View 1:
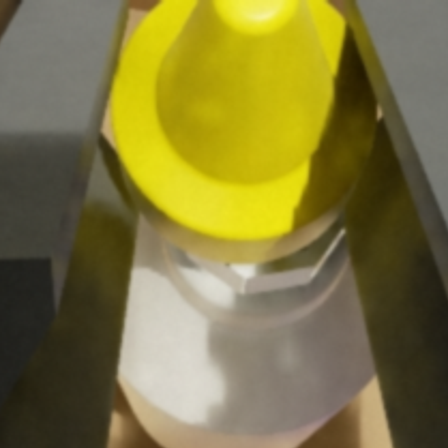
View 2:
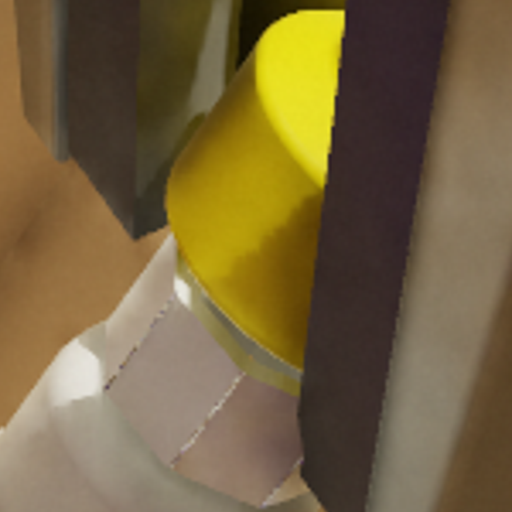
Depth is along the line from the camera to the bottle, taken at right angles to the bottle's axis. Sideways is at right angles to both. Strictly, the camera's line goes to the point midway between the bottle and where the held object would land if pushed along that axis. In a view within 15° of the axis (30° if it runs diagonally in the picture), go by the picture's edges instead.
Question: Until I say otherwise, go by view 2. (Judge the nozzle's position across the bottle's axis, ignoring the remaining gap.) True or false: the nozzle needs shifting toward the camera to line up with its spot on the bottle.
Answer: True
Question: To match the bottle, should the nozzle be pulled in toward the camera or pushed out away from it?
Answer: Pulled in
